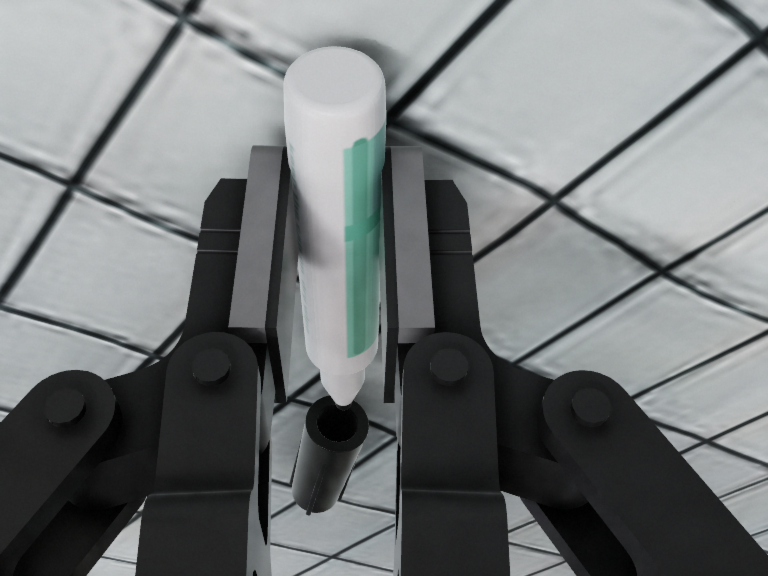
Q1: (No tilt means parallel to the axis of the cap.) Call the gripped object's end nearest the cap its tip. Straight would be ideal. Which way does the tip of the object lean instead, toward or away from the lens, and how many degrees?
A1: Away from the lens, 4°
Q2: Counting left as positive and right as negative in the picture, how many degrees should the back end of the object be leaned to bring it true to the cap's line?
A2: -9°
